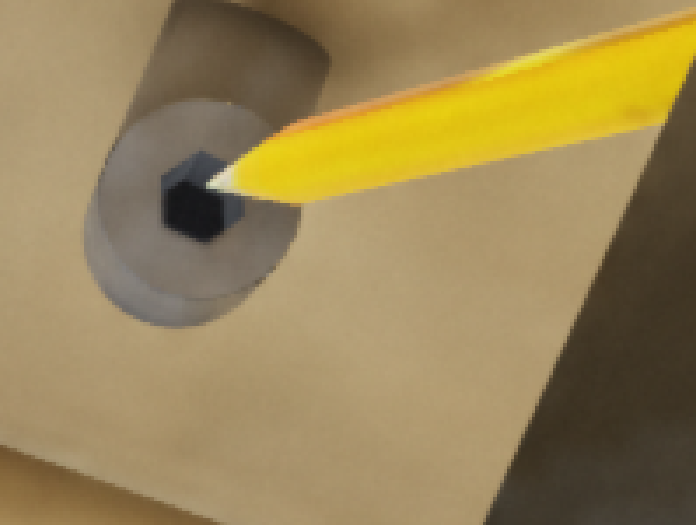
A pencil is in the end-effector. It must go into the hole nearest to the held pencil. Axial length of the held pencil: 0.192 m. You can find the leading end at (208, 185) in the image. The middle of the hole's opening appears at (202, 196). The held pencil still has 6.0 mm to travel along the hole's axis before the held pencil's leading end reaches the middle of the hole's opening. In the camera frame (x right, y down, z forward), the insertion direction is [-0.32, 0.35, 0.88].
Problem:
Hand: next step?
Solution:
Tilt the pencil's back end 19° left and 4° toward the top of the picture, pivoting on its leading end. Then guide it straight in.
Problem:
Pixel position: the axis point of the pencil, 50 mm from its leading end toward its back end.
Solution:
(466, 119)
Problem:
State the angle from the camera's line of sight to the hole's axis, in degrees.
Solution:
14°
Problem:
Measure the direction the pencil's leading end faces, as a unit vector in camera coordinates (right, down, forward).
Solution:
[-0.60, 0.23, 0.76]
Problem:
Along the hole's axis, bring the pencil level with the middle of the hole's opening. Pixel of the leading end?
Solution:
(201, 197)
